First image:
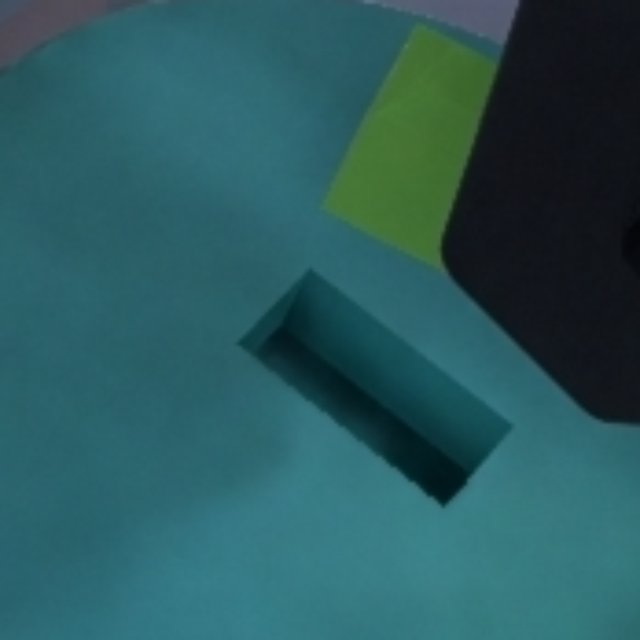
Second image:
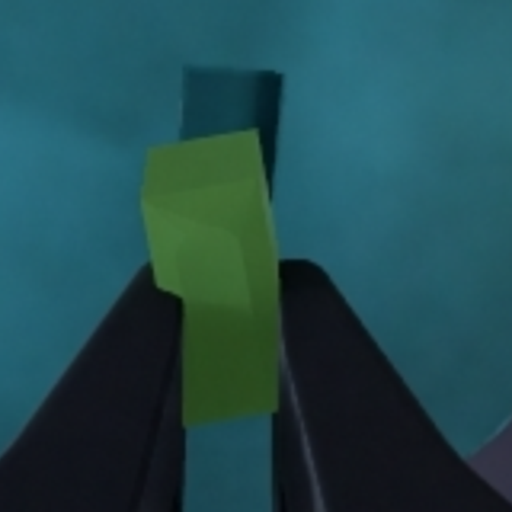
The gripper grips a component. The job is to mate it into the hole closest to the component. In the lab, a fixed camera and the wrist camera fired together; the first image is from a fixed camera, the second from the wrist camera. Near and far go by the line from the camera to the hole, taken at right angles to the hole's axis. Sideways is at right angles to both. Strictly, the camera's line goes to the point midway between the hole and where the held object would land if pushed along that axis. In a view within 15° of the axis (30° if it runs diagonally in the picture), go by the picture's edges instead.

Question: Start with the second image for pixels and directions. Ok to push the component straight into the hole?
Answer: Not yet. Twist the component 15° clockwise, as seen from its tail end. Then slide it straight in.
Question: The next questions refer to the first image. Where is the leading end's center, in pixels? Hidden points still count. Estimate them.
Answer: [462, 224]
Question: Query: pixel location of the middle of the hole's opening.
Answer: [375, 384]
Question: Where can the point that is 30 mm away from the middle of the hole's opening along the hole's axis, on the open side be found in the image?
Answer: [539, 104]
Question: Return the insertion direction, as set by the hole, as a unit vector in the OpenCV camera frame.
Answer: [-0.23, 0.61, 0.76]
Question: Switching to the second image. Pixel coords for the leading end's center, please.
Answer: [222, 243]
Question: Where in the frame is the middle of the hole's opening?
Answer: [226, 166]
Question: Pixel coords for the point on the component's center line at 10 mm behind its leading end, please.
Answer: [220, 306]
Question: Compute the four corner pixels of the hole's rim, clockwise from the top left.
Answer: [183, 64], [285, 72], [269, 266], [168, 259]
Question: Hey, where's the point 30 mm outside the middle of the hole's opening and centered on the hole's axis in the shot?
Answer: [219, 322]
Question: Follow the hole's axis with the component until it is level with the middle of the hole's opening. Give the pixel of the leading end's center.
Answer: [226, 162]
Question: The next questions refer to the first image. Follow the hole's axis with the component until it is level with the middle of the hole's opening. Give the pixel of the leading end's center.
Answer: [370, 382]
